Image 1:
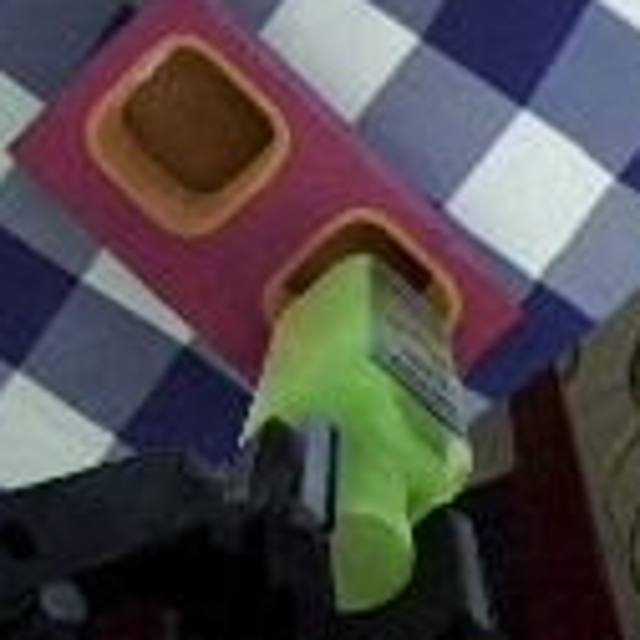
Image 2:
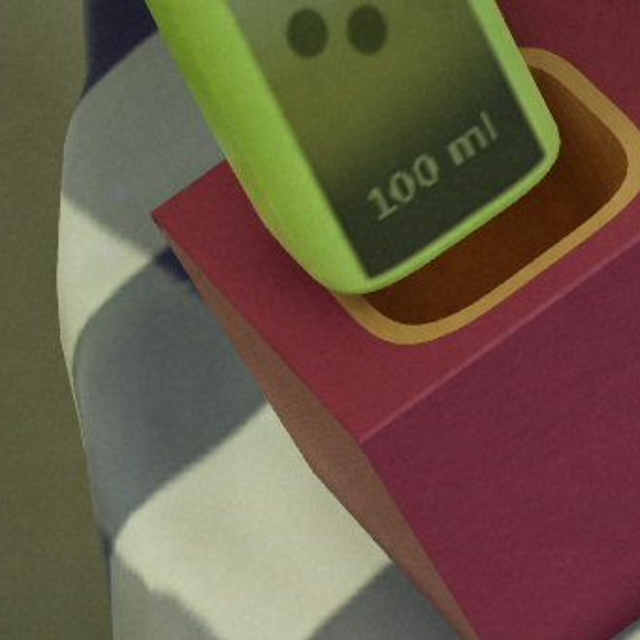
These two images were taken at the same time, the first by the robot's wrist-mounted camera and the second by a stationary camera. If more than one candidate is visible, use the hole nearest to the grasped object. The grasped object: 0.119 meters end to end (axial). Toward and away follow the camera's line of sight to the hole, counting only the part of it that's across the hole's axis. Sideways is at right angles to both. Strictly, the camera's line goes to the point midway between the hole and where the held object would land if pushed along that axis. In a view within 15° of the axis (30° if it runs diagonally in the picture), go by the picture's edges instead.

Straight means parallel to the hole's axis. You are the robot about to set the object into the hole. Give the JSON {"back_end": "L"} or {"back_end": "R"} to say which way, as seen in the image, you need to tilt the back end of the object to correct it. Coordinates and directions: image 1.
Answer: {"back_end": "R"}
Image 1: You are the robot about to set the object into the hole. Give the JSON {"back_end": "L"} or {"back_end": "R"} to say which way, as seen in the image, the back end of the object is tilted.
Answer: {"back_end": "L"}
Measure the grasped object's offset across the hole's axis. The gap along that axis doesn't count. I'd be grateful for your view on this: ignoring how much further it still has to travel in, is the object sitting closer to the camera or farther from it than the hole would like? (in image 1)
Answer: farther
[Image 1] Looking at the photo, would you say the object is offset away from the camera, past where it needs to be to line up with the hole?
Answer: Yes
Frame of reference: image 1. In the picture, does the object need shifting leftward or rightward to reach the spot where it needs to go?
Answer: It needs shifting rightward.
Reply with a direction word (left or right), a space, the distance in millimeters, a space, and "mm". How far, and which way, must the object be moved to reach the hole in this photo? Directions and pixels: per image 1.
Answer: right 1.5 mm
